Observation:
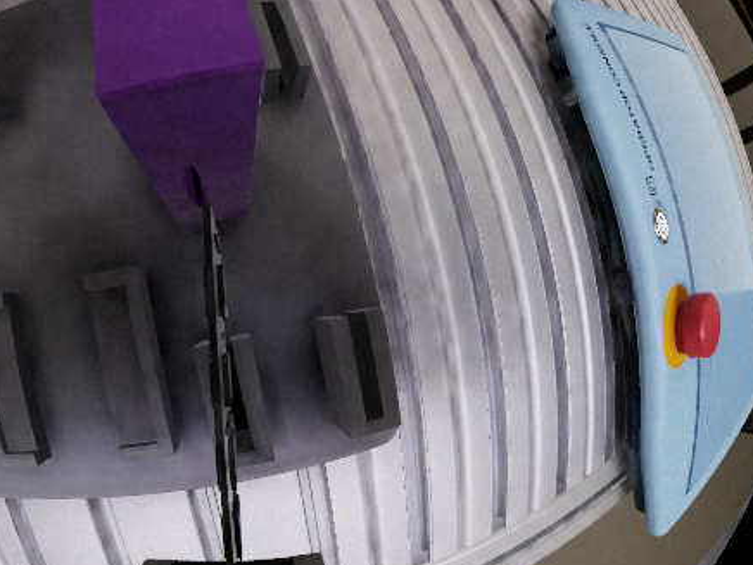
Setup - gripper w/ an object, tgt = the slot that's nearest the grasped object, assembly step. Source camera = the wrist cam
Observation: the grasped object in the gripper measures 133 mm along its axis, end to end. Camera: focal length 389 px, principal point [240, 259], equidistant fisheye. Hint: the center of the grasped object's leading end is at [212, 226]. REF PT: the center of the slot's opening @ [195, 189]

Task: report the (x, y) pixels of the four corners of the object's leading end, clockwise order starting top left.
[202, 201], [210, 200], [219, 242], [214, 243]

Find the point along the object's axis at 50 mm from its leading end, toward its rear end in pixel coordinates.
[232, 496]

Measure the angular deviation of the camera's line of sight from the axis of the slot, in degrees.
71°

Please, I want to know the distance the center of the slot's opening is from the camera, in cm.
9.3 cm

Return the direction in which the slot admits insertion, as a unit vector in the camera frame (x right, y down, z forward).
[-0.20, -0.97, 0.13]

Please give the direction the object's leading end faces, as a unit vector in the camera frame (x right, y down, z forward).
[-0.07, -0.98, 0.17]

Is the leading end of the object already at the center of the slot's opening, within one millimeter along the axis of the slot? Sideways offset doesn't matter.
No

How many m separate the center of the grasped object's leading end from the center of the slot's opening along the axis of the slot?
0.0139 m

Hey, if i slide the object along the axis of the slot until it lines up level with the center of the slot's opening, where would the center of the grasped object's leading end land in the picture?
[199, 156]

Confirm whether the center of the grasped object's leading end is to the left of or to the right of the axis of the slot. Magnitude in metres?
Right, 0.0020 m

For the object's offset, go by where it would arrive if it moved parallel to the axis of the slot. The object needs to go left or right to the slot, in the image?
Left

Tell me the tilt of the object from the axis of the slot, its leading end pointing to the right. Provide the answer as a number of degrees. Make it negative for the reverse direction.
8

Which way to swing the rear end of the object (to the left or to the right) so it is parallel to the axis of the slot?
Right

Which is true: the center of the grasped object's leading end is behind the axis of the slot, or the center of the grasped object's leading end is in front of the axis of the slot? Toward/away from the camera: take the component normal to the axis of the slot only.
In front

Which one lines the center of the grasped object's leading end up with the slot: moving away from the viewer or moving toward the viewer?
Away

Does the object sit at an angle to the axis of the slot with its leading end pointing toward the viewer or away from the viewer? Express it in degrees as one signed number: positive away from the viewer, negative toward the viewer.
1
